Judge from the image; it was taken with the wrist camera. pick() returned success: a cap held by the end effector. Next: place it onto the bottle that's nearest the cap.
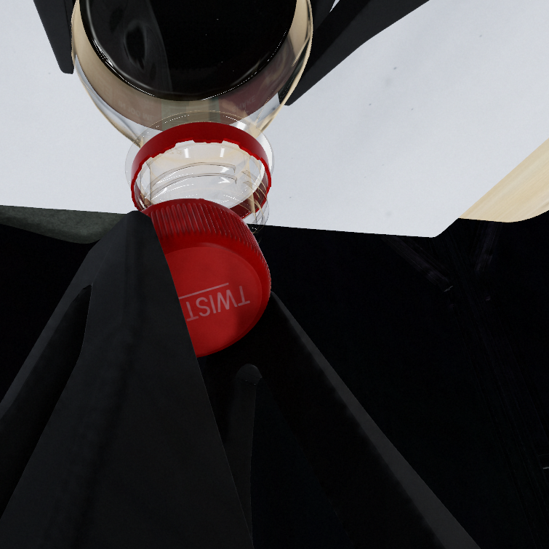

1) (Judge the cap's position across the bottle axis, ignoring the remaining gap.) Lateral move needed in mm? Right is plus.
4.8 mm

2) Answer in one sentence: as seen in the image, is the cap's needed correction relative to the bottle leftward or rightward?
Its needed correction is rightward.

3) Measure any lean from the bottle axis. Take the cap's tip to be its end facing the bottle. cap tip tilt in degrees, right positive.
-9

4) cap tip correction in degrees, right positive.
9

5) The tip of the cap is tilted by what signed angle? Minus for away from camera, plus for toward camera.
-22°

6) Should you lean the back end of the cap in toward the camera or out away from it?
away

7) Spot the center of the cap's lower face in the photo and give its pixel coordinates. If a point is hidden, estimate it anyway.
[181, 264]

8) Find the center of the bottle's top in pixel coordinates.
[203, 234]

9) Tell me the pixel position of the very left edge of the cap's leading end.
[105, 275]

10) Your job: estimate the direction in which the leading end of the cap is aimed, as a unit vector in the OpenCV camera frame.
[-0.16, -0.61, 0.78]

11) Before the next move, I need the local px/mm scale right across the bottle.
4.9

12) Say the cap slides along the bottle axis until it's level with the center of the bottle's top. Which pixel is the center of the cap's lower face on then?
[180, 236]
